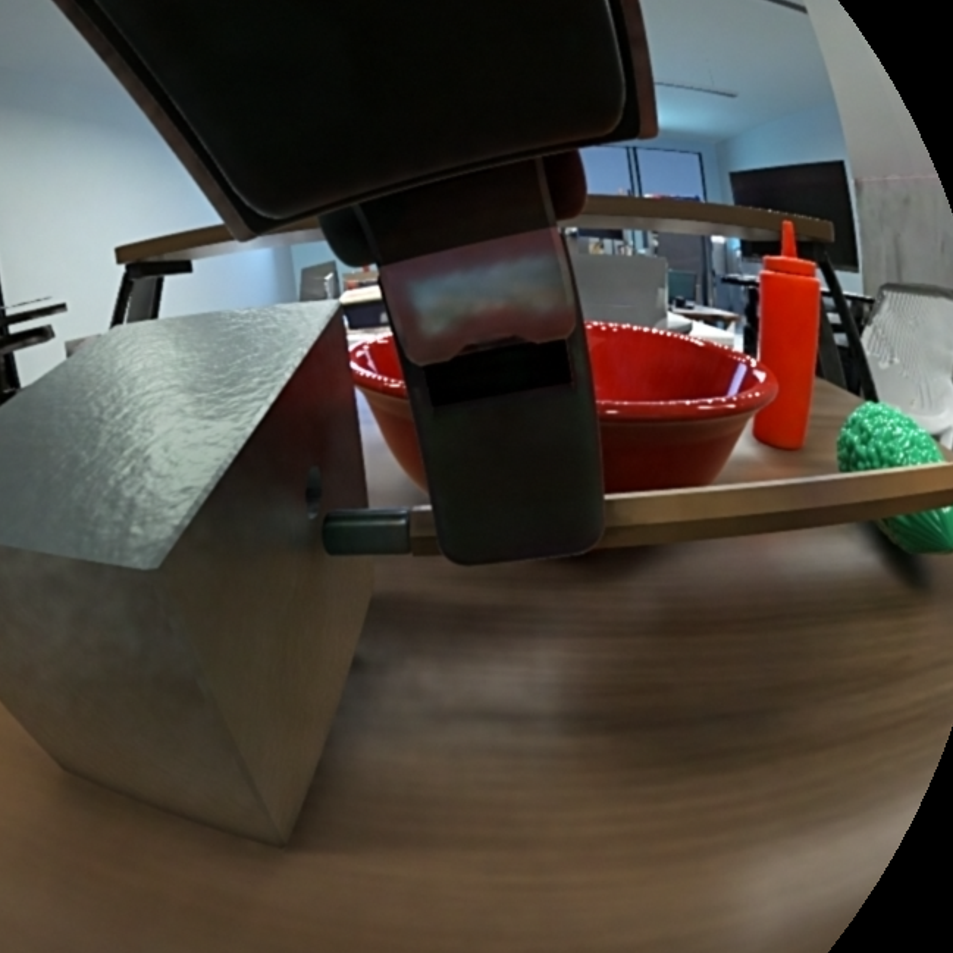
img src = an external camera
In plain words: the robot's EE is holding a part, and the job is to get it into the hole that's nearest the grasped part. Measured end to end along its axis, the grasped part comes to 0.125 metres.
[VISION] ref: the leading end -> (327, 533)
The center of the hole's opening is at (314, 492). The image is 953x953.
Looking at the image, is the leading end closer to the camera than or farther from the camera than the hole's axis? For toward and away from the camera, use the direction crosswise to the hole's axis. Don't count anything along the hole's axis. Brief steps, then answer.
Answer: Leading end at (327, 533), hole at (314, 492)
Gap along the axis ≈ 1.3 mm
Pushed straight in, it lands at (319, 533)
Its miss has a component of 7.4 px farther from the camera
Scale that way ≈ 1.97 px/mm
Offset = 7.4 / 1.97 = 3.8 mm
Final answer: farther

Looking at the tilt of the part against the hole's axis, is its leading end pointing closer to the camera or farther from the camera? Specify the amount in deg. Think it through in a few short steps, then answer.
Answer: If it were straight, the part would be seen about 75° from end-on
It's seen about 72° from end-on
Its tail end leans 75 - 72 = 3° closer to the camera, so its leading end points farther from the camera
Final answer: farther, 3°

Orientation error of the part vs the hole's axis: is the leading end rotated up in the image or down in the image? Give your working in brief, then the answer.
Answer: Leading end at (327, 533)
50 mm back along its center line: (668, 515)
If it were straight, that would be at (662, 549)
The difference has a component of 33.3 px up in the image
At about 7.45 px/mm, that's 33.3 / 7.45 = 4.5 mm
Its tail end leans asin(4.5 / 50) = 5° that way, so its leading end points down in the image
Final answer: down

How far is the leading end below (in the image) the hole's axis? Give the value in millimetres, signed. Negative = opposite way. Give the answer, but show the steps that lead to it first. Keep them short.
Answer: Leading end at (327, 533), hole at (314, 492)
Gap along the axis ≈ 1.3 mm
Pushed straight in, it lands at (319, 533)
Its miss has a component of 40.6 px down in the image
Scale that way ≈ 6.87 px/mm
Offset = 40.6 / 6.87 = 5.9 mm
Final answer: 5.9
